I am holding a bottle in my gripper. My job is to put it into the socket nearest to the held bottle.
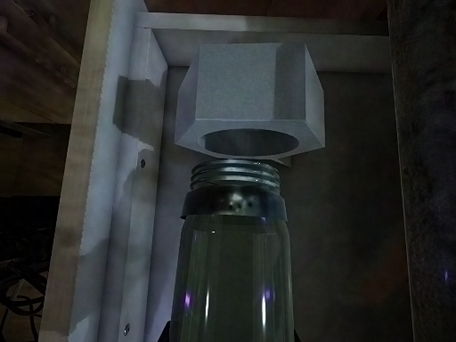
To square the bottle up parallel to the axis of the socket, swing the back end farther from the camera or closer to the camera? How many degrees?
Farther, 11°

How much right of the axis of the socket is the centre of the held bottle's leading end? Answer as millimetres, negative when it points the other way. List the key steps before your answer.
Leading end at [235, 174], socket at [247, 145]
Gap along the axis ≈ 19.9 mm
Pushed straight in, it lands at [236, 147]
Its miss has a component of 11.1 px left
Scale that way ≈ 1.41 px/mm
Offset = 11.1 / 1.41 = 7.9 mm
Answer: -7.9
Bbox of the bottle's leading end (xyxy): [191, 158, 279, 185]
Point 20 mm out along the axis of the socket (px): [246, 174]
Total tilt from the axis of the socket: 11°
